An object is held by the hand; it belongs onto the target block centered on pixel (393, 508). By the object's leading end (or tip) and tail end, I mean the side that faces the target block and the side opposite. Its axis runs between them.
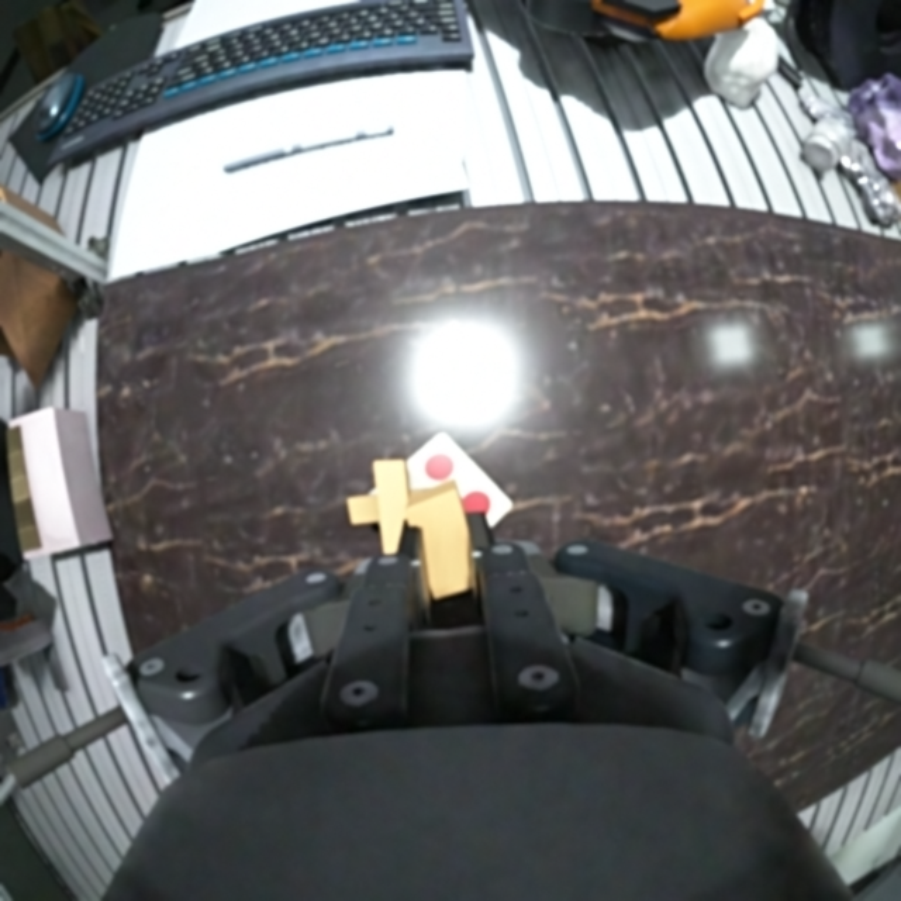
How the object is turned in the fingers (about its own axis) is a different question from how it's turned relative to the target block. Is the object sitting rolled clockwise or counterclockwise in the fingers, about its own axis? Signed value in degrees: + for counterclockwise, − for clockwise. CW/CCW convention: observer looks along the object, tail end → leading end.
10
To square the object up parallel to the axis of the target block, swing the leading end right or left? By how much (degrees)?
0 deg
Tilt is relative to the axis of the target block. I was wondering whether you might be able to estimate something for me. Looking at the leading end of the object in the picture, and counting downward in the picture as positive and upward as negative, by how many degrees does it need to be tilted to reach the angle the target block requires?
+14°
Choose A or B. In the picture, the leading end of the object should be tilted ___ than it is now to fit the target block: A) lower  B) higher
A
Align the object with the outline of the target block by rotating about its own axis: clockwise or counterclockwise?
Clockwise
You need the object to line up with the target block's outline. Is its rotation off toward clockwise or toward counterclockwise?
It's off toward counterclockwise.
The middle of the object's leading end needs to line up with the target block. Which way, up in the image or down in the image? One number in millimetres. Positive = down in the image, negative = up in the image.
-4.4
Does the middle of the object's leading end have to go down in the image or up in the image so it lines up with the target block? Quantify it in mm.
Up, 4.4 mm
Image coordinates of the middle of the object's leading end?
(445, 530)
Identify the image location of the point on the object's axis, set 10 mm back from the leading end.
(445, 541)
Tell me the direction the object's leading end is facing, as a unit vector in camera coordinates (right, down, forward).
[0.00, -0.22, 0.98]
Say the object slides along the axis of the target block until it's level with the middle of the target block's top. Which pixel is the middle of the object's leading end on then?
(446, 519)
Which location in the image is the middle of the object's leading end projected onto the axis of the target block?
(382, 517)
